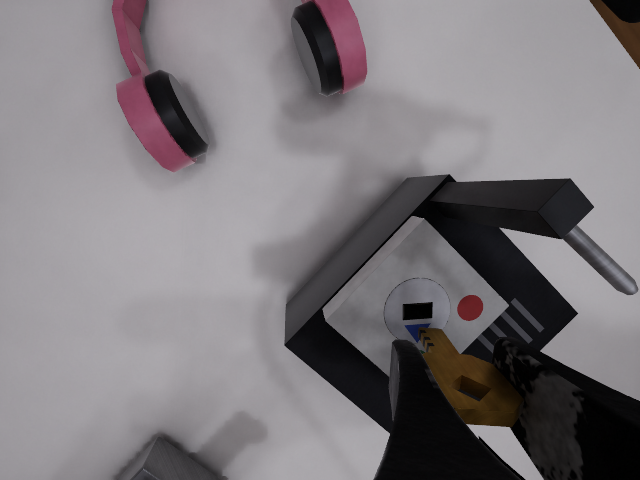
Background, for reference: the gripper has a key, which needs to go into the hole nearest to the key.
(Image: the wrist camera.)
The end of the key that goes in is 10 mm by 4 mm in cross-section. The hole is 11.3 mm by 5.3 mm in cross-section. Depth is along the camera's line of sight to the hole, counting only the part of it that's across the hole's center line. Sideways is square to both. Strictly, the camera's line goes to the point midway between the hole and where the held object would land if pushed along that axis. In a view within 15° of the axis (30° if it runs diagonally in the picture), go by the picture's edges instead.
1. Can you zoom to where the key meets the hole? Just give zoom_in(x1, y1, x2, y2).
zoom_in(380, 260, 490, 370)
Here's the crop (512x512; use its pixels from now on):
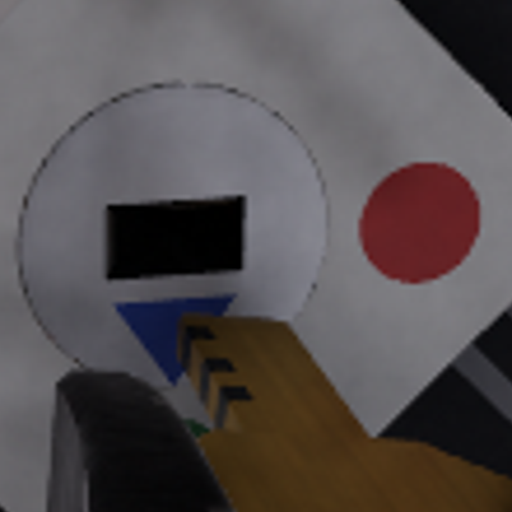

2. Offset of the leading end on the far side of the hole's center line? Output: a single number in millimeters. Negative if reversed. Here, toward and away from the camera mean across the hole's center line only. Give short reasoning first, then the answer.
Leading end at (222, 324), hole at (175, 238)
Gap along the axis ≈ 1.6 mm
Pushed straight in, it lands at (215, 317)
Its miss has a component of 85.1 px further from the camera
Scale that way ≈ 9.79 px/mm
Offset = 85.1 / 9.79 = 8.7 mm
=> +8.7

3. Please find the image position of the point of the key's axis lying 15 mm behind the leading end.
(273, 405)

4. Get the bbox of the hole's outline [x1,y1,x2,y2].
[111, 202, 238, 274]

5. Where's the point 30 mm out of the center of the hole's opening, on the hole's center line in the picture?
(328, 387)

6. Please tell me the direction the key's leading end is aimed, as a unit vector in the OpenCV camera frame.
[0.04, -0.18, 0.98]
